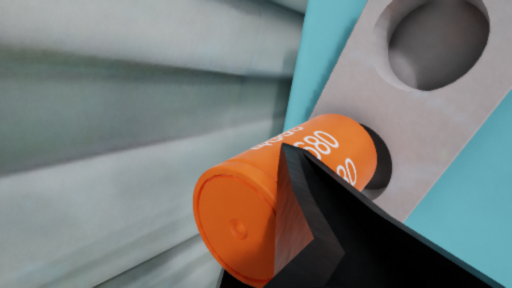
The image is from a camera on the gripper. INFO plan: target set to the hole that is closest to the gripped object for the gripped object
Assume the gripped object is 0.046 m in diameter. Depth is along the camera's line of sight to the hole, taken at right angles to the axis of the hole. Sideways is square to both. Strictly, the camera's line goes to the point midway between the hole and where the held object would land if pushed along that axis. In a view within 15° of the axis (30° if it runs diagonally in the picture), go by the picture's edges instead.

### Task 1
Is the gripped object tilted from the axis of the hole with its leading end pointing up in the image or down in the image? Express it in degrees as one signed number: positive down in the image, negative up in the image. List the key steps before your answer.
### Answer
Leading end at (334, 153)
50 mm back along its center line: (288, 190)
If it were straight, that would be at (284, 174)
The difference has a component of 15.8 px down in the image
At about 2.37 px/mm, that's 15.8 / 2.37 = 6.7 mm
Its rear end leans asin(6.7 / 50) = 8° that way, so its leading end points up in the image
=> -8
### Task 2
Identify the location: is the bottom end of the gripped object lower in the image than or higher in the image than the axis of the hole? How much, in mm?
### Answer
7.7 mm higher
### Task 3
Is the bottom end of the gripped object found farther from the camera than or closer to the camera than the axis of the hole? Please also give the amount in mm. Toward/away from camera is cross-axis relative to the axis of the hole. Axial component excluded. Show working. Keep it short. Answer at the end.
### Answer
Leading end at (334, 153), hole at (347, 163)
Gap along the axis ≈ 3.5 mm
Pushed straight in, it lands at (337, 152)
Its miss has a component of 4.0 px farther from the camera
Scale that way ≈ 1.66 px/mm
Offset = 4.0 / 1.66 = 2.4 mm
=> 2.4 mm farther
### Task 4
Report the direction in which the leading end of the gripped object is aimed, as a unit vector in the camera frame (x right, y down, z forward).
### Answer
[0.60, -0.29, 0.75]
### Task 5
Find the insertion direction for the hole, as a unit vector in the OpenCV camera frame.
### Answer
[0.62, -0.15, 0.77]
